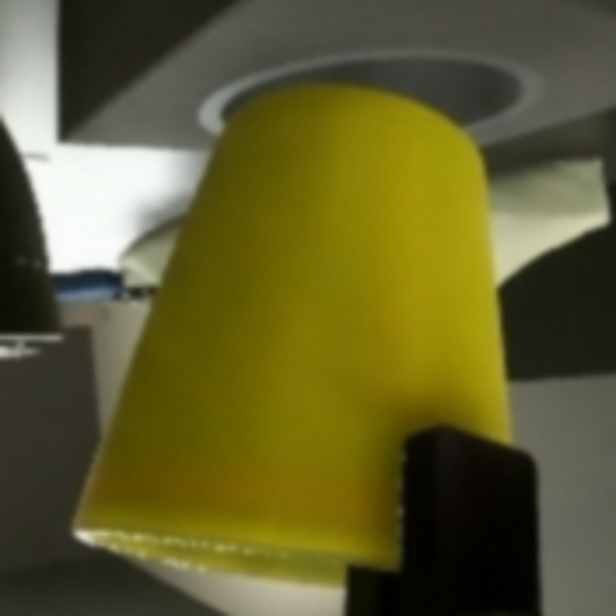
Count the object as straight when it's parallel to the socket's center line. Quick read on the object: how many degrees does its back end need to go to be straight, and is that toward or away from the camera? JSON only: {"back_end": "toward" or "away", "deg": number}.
{"back_end": "away", "deg": 20}

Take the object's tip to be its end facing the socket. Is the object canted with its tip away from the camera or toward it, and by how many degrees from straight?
Tip away from the camera, 20°

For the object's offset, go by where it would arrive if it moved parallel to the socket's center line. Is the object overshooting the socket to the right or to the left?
left

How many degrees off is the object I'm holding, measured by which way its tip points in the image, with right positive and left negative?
11°

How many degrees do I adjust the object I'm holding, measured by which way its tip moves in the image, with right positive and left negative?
-11°

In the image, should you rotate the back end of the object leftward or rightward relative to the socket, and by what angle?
Rightward, 11°
